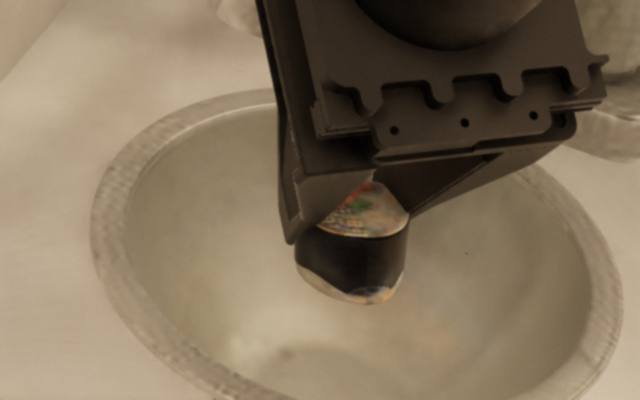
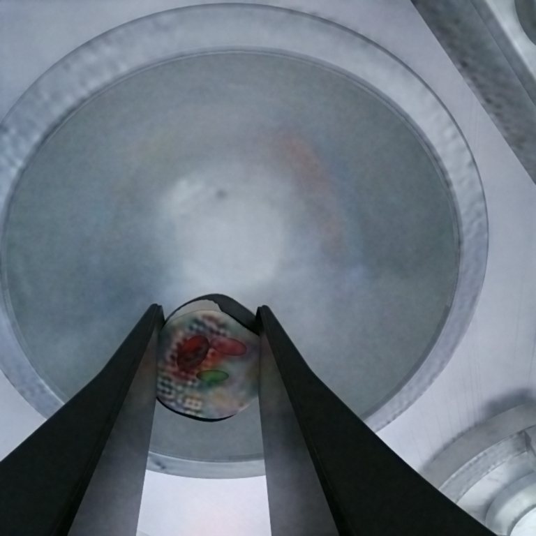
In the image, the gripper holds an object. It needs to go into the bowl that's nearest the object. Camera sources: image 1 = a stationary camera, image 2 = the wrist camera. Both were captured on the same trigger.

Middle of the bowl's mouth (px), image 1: (360, 247)
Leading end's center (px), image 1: (351, 274)
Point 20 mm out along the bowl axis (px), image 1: (374, 195)
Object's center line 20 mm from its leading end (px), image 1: (361, 217)
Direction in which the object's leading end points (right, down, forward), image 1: [-0.14, 0.84, 0.53]
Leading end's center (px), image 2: (214, 339)
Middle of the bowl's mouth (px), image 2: (244, 301)
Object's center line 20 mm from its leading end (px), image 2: (214, 373)
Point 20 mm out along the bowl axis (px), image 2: (249, 337)
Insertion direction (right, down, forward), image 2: [-0.12, -0.42, 0.90]
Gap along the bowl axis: 2.1 mm
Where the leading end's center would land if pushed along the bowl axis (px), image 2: (214, 336)
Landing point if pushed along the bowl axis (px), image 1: (349, 279)
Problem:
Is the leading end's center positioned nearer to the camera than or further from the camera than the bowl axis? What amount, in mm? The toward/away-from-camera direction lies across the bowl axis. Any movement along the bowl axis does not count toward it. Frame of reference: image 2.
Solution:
Further, 12.0 mm
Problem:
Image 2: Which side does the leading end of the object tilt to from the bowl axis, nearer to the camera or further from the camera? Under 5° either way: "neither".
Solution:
Further
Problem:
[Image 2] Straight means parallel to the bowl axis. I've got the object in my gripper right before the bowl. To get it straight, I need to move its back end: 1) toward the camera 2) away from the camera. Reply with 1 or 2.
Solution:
2
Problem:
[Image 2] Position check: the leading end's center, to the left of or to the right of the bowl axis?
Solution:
Left
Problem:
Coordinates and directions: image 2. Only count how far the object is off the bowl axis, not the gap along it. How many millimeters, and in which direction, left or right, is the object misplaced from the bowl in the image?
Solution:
10.3 mm, left
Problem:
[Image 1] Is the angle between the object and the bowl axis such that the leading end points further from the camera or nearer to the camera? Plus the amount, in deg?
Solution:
Nearer, 6°
